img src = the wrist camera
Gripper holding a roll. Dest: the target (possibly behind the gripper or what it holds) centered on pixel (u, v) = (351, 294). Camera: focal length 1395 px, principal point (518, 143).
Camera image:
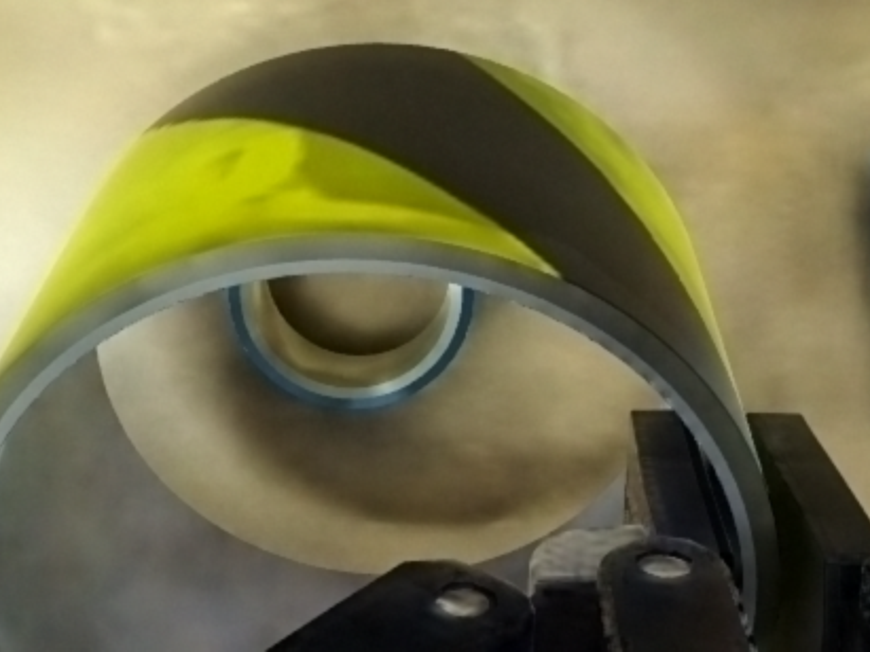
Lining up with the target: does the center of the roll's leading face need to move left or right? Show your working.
Leading end at (387, 343), target at (351, 294)
Gap along the axis ≈ 8.0 mm
Pushed straight on, it lands at (390, 323)
Its miss has a component of 44.6 px right
Scale that way ≈ 7.12 px/mm
Offset = 44.6 / 7.12 = 6.3 mm
Final answer: left
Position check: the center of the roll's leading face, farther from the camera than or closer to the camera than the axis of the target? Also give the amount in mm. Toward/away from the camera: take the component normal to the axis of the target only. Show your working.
Leading end at (387, 343), target at (351, 294)
Gap along the axis ≈ 8.0 mm
Pushed straight on, it lands at (390, 323)
Its miss has a component of 20.2 px farther from the camera
Scale that way ≈ 6.75 px/mm
Offset = 20.2 / 6.75 = 3.0 mm
Final answer: 3.0 mm farther
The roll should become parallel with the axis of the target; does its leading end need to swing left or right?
right
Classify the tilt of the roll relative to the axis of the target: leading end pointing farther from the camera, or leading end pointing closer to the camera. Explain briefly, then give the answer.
Leading end at (387, 343)
30 mm back along its center line: (373, 478)
If it were straight, that would be at (371, 436)
The difference has a component of 42.5 px farther from the camera
At about 8.06 px/mm, that's 42.5 / 8.06 = 5.3 mm
Its tail end leans asin(5.3 / 30) = 10° that way, so its leading end points closer to the camera
Final answer: closer
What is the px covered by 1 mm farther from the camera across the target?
6.8
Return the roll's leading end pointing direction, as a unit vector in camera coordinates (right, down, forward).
[-0.03, -0.39, 0.92]
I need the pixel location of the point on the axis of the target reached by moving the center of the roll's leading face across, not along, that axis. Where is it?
(346, 313)
